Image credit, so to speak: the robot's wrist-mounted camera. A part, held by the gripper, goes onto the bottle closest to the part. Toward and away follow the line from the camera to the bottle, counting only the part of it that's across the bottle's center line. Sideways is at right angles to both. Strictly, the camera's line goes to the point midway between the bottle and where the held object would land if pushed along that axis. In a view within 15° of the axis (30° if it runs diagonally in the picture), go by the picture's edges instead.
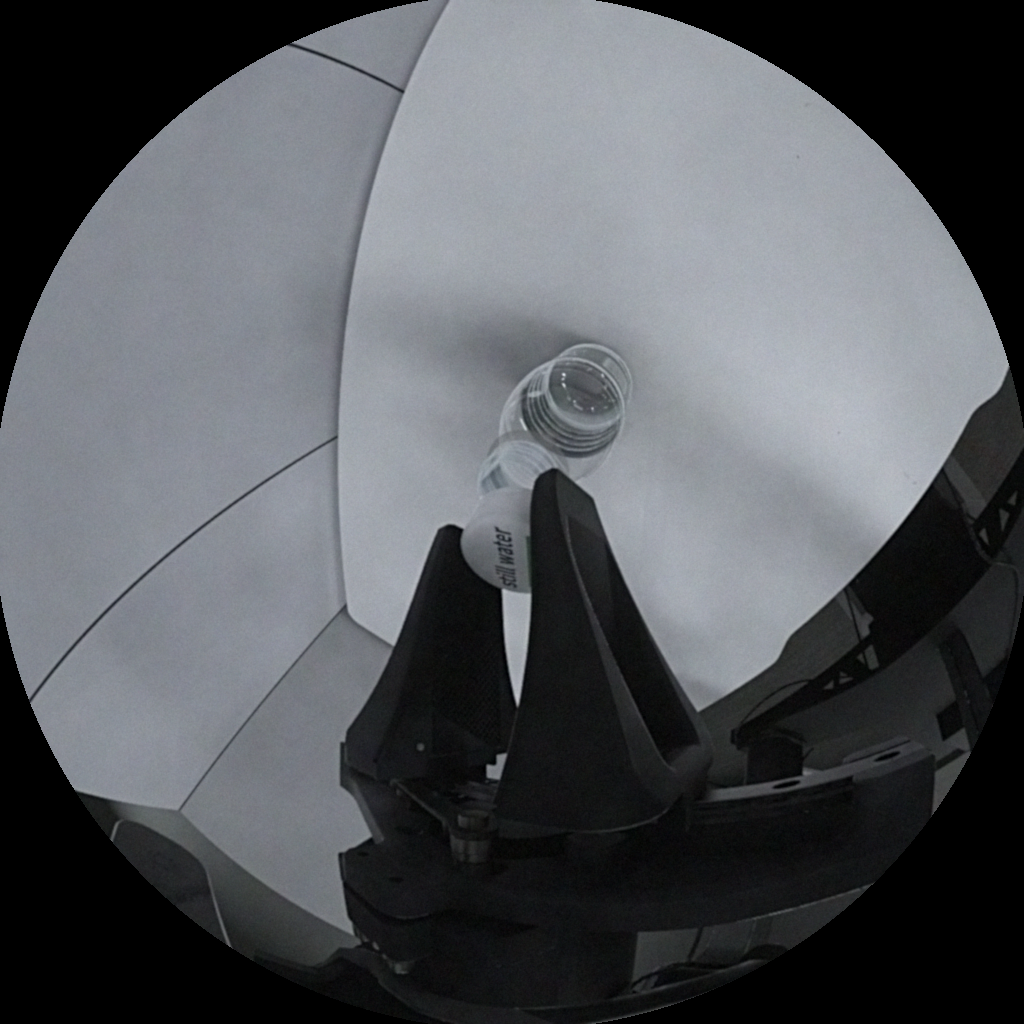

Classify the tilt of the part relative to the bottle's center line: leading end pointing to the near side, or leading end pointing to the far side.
Near side
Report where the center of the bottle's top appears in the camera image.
(509,494)
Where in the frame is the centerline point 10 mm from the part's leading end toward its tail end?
(514,554)
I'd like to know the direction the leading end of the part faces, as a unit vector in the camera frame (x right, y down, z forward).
[0.27, -0.63, 0.73]
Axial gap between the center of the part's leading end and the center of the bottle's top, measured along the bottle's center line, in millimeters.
14.1 mm
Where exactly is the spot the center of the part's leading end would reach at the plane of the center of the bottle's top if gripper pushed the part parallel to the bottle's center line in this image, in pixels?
(537,505)
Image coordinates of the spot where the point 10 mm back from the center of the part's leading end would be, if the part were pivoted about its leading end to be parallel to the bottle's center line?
(511,550)
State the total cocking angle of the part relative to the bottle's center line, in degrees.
8°
